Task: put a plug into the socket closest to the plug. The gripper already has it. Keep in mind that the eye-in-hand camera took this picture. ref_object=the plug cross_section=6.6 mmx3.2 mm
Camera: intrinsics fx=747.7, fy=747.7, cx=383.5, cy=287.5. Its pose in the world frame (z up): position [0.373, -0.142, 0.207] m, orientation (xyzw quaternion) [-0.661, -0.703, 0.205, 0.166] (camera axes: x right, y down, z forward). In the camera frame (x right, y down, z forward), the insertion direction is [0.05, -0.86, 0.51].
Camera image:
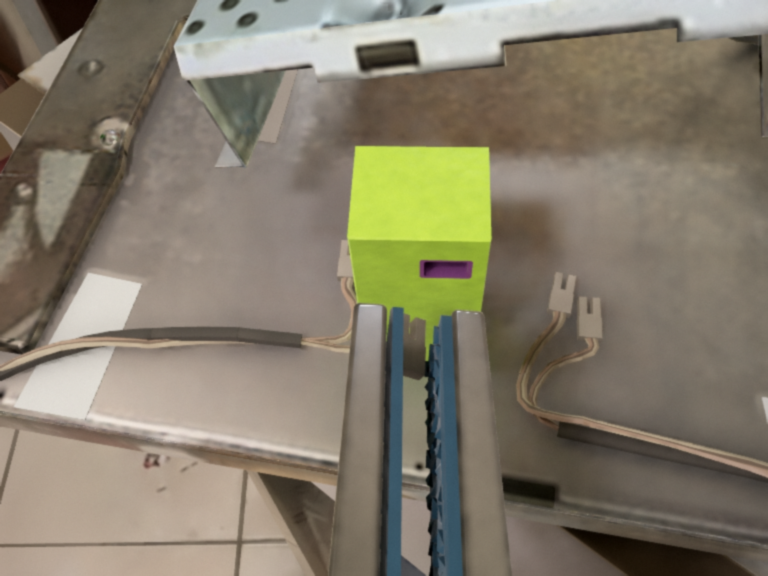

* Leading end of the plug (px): (410, 319)
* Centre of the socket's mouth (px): (445, 269)
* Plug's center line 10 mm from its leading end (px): (408, 360)
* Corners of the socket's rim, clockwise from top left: (424, 261), (468, 262), (466, 277), (424, 276)

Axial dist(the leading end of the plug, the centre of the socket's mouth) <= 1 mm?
No
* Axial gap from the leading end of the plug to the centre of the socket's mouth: 12 mm
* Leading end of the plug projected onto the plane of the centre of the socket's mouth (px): (411, 269)

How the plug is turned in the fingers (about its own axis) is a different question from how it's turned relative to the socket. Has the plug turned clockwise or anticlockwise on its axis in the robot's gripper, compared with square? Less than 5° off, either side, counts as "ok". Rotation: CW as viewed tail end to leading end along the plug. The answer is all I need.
Clockwise

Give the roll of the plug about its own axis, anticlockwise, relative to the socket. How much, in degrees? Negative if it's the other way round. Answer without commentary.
-29

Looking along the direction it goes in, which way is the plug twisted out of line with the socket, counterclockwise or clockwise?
It's twisted 29° clockwise out of line.

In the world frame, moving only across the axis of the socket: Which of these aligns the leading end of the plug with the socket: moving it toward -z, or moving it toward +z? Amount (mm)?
0 mm

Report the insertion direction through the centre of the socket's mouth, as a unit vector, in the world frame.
[-1.00, -0.02, 0.00]

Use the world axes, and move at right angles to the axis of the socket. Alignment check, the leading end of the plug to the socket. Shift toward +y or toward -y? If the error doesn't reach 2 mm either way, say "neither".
+y

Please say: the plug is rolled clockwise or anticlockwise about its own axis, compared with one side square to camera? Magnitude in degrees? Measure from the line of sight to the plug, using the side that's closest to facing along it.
27° clockwise

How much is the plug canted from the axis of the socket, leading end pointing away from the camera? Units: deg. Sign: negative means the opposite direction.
5

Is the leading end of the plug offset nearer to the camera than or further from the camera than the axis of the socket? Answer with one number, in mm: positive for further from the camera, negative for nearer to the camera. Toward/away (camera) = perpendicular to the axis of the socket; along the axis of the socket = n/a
0

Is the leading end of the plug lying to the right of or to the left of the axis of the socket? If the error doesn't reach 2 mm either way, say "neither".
Left
